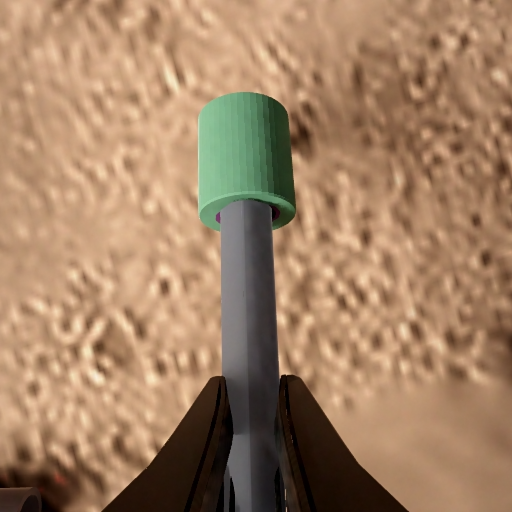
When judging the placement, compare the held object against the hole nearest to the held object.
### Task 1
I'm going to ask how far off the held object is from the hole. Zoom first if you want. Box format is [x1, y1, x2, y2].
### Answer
[80, 130, 330, 380]
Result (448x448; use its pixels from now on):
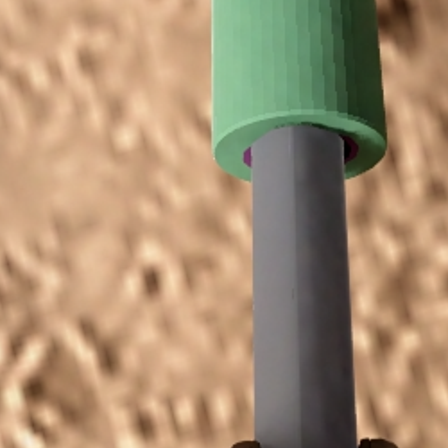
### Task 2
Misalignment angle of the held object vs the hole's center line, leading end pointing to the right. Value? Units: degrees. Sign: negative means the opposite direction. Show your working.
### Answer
Leading end at (297, 145)
30 mm back along its center line: (303, 367)
If it were straight, that would be at (306, 367)
The difference has a component of 3.5 px to the left
At about 8.12 px/mm, that's 3.5 / 8.12 = 0.4 mm
Its rear end leans asin(0.4 / 30) = 1° that way, so its leading end points to the right
Answer: 1
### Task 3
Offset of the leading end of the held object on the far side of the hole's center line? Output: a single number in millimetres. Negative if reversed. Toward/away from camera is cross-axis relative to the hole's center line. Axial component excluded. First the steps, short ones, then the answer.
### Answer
Leading end at (297, 145), hole at (300, 154)
Gap along the axis ≈ 0.5 mm
Pushed straight in, it lands at (296, 142)
Its miss has a component of 12.4 px nearer to the camera
Scale that way ≈ 3.08 px/mm
Offset = 12.4 / 3.08 = 4.0 mm
Answer: -4.0
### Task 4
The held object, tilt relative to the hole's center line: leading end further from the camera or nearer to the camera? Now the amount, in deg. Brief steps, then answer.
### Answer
If it were straight, the held object would be seen about 65° from end-on
It's seen about 66° from end-on
Its rear end leans 66 - 65 = 1° further from the camera, so its leading end points nearer to the camera
Answer: Nearer, 1°
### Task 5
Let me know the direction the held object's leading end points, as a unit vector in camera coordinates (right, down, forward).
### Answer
[-0.03, -0.95, 0.32]
